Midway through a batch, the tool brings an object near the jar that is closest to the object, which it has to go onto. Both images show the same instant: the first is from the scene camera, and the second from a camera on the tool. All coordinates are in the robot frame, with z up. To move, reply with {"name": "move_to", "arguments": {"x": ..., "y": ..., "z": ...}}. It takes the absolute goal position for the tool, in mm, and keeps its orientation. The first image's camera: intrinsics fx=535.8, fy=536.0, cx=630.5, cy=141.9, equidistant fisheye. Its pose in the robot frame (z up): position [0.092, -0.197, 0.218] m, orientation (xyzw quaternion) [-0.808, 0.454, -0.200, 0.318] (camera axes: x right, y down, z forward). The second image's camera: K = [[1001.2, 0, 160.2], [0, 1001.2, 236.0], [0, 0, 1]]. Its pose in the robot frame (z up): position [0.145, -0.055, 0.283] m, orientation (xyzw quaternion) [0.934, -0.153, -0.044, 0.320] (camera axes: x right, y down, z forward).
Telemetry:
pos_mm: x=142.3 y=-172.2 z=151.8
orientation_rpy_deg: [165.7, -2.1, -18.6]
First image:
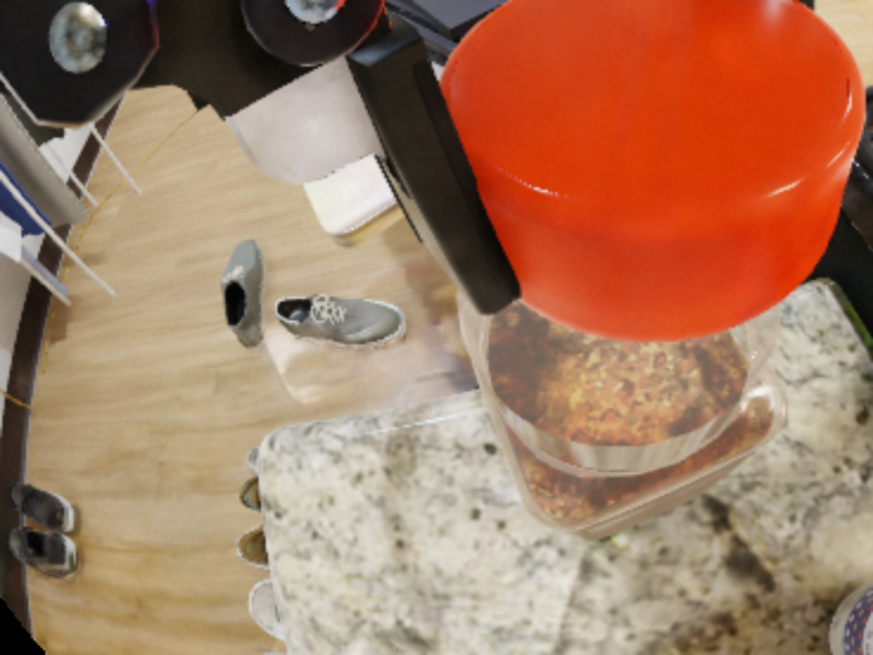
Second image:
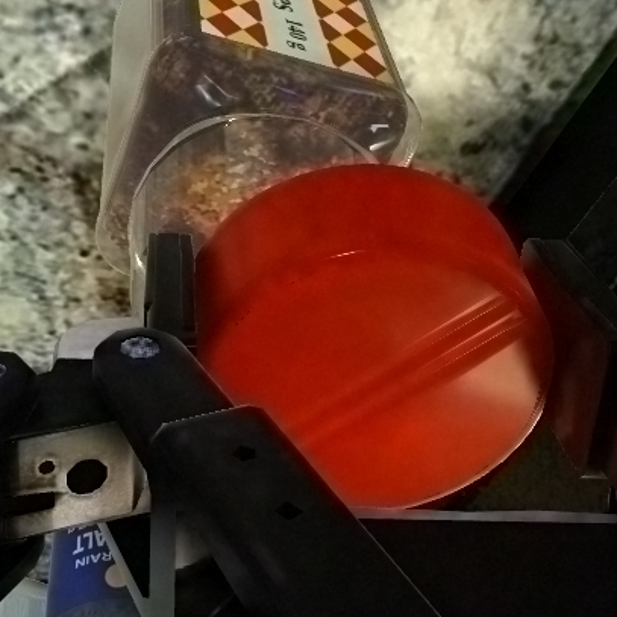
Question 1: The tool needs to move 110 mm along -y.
{"name": "move_to", "arguments": {"x": 142.3, "y": -282.2, "z": 151.8}}
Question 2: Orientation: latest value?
[165.7, -2.1, -18.6]
